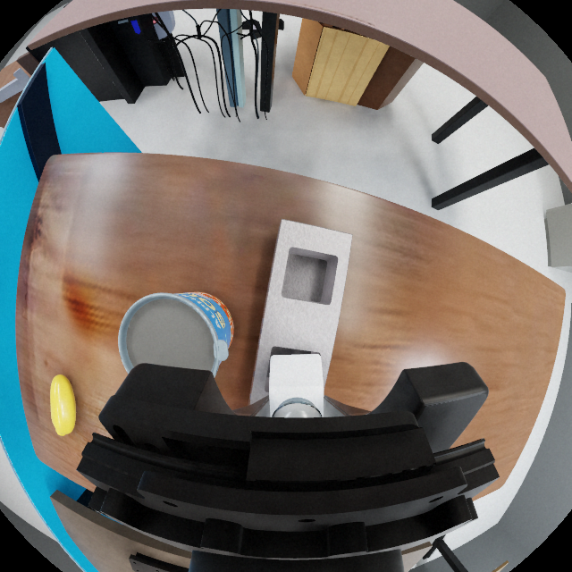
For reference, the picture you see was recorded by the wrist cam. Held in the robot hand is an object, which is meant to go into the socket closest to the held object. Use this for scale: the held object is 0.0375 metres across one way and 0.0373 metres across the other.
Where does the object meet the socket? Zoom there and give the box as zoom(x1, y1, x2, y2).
zoom(250, 320, 360, 430)
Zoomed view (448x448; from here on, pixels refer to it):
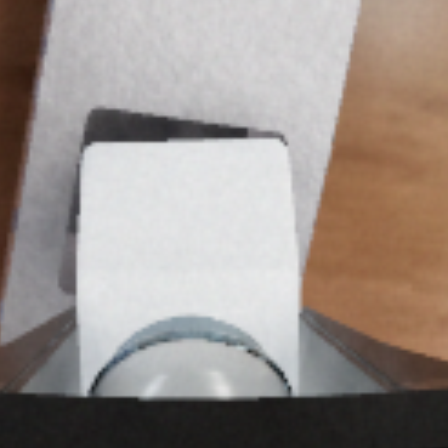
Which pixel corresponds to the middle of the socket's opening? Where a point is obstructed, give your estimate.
(172, 215)
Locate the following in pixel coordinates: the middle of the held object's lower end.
(186, 231)
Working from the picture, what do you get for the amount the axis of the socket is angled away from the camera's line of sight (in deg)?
21
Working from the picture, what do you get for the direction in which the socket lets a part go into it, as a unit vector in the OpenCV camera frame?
[-0.09, 0.00, 1.00]
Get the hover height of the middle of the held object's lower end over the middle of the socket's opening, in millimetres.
3.5
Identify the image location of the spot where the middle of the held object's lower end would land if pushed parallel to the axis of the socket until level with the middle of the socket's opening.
(184, 225)
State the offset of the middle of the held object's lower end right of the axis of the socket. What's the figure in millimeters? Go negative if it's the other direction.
+1.5
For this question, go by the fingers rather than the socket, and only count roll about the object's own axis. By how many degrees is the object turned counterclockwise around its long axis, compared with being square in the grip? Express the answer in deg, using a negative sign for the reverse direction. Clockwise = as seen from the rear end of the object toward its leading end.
+2
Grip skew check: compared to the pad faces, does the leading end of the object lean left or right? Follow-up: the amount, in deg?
0 degrees
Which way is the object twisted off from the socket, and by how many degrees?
Counterclockwise, 12°
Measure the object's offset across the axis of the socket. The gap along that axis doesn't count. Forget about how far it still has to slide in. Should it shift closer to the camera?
Yes
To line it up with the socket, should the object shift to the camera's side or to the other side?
the camera's side
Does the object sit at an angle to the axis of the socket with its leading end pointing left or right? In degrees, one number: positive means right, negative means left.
+7
